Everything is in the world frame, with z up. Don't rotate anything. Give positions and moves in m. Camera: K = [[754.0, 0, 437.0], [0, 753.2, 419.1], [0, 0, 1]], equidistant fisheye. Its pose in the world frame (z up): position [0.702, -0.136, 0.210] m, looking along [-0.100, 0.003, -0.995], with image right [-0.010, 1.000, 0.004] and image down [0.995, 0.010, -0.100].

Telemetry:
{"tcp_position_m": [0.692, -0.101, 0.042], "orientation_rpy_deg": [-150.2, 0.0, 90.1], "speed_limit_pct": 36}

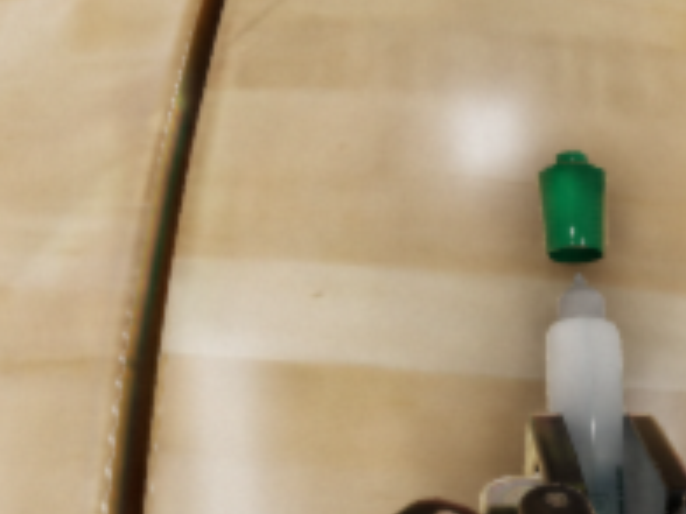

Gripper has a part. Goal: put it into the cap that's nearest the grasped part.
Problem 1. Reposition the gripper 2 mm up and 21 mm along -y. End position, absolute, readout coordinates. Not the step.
[0.692, -0.122, 0.044]
